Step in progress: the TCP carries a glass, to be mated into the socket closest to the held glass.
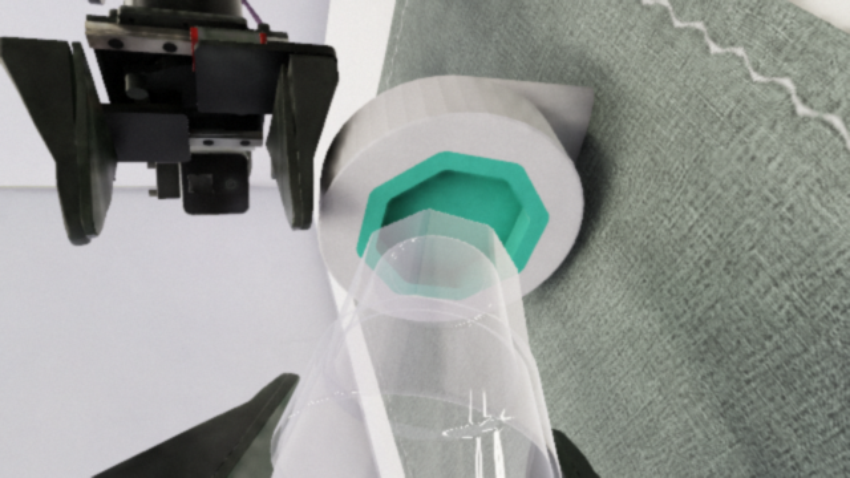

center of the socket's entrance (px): (453, 234)
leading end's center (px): (437, 273)
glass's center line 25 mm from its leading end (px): (432, 316)
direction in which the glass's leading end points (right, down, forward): [0.10, -0.61, 0.79]
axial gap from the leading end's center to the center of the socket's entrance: 27 mm
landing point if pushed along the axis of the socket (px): (429, 232)
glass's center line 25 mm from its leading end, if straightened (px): (446, 318)
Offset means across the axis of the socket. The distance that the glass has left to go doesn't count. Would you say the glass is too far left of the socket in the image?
Yes
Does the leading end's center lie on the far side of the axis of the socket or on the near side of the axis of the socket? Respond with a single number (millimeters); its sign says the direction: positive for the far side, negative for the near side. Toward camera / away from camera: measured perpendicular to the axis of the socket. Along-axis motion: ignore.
-4
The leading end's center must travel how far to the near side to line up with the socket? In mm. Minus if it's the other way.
-4
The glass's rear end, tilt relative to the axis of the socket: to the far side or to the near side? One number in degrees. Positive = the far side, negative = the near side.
-5
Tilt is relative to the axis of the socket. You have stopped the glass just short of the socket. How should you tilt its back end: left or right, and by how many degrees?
Right, 12°
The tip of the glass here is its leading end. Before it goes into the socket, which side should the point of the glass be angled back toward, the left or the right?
It should be angled back toward the left.
